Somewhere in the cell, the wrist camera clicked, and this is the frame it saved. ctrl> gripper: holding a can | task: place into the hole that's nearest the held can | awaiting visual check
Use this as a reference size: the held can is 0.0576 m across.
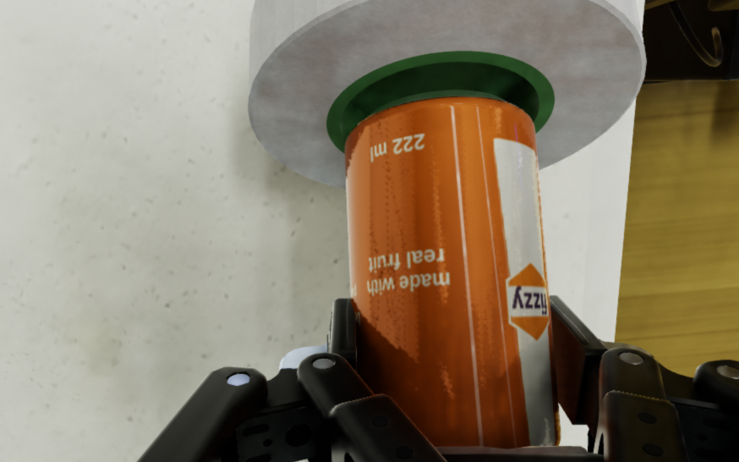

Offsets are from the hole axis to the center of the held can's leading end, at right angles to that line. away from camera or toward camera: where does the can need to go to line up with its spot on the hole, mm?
away from camera, 6.4 mm
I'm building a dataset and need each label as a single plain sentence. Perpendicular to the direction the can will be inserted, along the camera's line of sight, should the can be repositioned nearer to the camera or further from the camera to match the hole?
It should be repositioned further from the camera.
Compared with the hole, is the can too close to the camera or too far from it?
Too close
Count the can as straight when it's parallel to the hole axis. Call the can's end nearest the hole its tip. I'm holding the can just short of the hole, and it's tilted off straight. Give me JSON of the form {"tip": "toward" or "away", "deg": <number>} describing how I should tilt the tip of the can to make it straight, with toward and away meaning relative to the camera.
{"tip": "away", "deg": 8}
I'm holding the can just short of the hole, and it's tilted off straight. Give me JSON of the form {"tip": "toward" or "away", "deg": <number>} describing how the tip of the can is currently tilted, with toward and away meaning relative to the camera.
{"tip": "toward", "deg": 8}
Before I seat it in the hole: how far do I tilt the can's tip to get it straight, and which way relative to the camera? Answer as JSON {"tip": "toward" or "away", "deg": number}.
{"tip": "away", "deg": 8}
